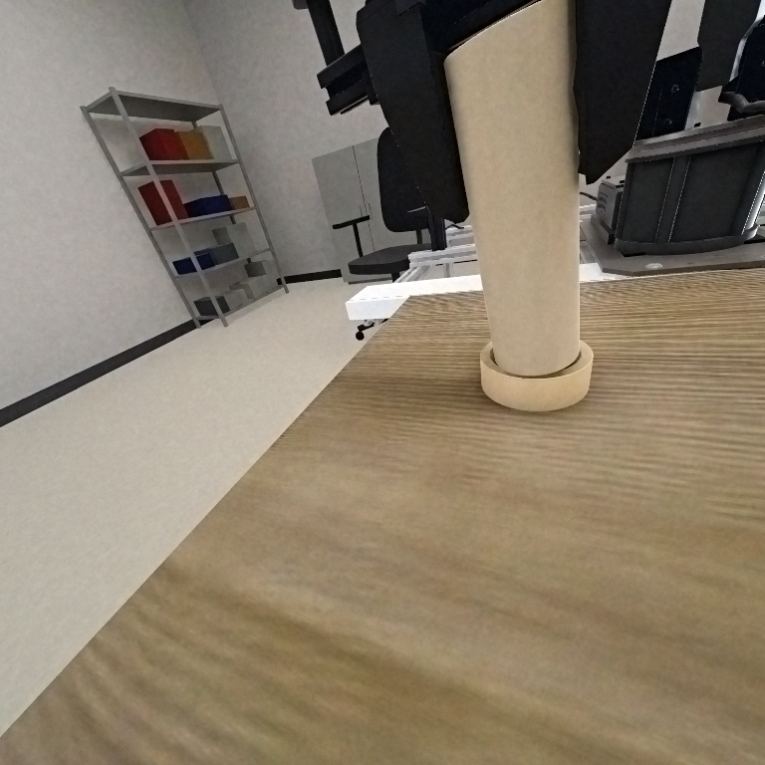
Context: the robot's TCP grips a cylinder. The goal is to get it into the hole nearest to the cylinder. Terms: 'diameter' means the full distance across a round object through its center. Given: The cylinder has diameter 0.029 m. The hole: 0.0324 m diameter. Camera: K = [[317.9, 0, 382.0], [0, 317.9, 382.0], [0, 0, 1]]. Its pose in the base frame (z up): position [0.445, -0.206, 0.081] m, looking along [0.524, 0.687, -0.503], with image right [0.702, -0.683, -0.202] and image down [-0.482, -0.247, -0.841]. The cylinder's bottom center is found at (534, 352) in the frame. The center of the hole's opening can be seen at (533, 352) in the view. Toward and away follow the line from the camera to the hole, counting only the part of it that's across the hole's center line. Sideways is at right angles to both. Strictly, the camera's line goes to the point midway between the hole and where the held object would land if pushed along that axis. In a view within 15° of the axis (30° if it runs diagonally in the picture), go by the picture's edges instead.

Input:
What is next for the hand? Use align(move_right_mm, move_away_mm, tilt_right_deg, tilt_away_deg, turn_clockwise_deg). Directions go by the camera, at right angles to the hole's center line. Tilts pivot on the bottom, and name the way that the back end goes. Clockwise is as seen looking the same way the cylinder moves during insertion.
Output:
align(-0.6, 6.0, 6, 7, 0)
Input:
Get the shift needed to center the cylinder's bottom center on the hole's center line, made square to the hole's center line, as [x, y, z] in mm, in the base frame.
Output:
[5.3, 2.9, 0.0]
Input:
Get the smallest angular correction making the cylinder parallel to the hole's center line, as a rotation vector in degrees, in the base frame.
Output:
[3, 8, 0]
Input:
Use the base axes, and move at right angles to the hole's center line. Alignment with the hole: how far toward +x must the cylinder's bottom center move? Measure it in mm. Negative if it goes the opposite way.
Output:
5.3
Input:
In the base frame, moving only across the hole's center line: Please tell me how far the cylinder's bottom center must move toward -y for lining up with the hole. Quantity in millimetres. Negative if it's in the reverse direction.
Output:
-2.9
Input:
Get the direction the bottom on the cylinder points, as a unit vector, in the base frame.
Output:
[0.15, -0.05, -0.99]
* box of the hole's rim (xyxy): [489, 334, 580, 373]
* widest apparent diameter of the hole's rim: 90 px
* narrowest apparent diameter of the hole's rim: 39 px
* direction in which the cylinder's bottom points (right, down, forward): [0.33, 0.77, 0.54]
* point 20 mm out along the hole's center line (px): (535, 304)
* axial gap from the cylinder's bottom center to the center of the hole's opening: 2.9 mm
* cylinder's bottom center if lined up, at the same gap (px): (533, 345)
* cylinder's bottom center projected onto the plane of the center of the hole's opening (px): (534, 359)
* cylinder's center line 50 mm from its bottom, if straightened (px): (541, 206)
